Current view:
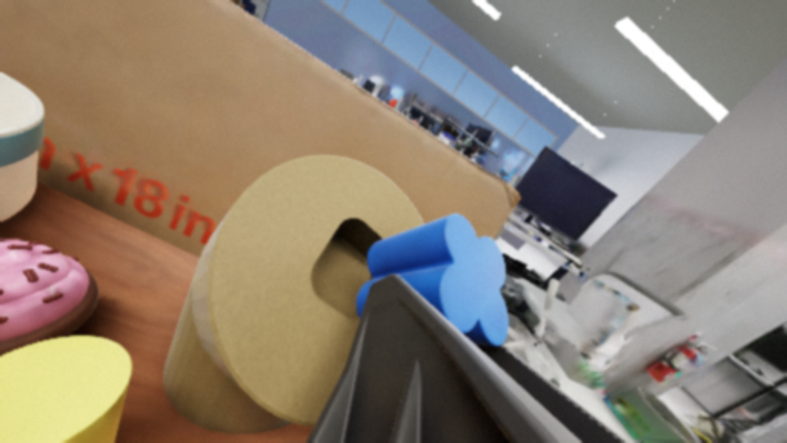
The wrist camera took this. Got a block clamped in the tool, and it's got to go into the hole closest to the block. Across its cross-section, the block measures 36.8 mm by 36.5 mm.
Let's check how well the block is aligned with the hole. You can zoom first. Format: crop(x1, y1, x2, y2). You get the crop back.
crop(260, 140, 510, 390)
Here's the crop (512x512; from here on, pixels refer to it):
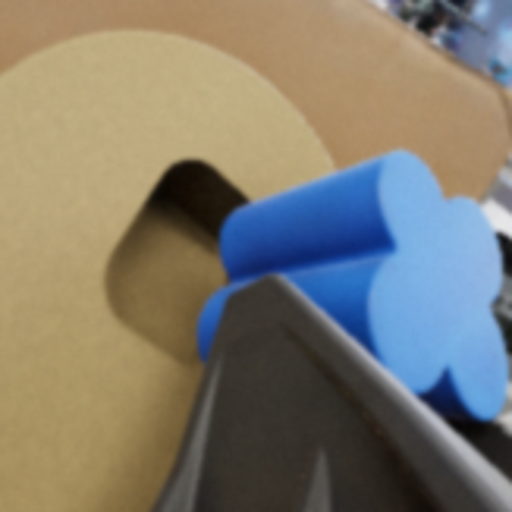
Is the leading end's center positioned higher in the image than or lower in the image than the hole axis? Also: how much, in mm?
Lower, 9.5 mm
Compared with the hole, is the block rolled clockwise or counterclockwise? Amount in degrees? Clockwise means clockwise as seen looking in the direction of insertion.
Counterclockwise, 14 degrees
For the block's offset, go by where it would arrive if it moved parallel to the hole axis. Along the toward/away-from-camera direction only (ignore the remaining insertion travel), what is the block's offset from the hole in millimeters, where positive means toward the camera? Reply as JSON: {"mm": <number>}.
{"mm": -12.6}
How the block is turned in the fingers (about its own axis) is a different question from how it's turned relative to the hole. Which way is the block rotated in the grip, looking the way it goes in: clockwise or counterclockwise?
counterclockwise
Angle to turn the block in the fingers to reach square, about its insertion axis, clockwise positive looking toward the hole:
+5°
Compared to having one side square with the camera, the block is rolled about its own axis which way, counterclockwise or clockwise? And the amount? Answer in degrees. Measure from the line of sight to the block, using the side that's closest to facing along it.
Clockwise, 23 degrees
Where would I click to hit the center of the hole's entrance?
[210, 266]
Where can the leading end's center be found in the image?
[278, 303]
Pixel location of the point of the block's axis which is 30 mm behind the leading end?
[395, 288]
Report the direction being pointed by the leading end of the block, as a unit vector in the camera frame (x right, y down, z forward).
[-0.66, 0.28, 0.70]
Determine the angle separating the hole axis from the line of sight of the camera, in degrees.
36 degrees
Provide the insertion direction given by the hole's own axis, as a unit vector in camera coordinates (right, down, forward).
[-0.67, 0.26, 0.69]
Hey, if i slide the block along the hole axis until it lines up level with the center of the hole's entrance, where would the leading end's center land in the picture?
[261, 305]
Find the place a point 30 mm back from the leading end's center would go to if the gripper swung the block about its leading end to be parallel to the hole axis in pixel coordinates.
[398, 291]
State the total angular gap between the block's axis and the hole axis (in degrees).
1 degree
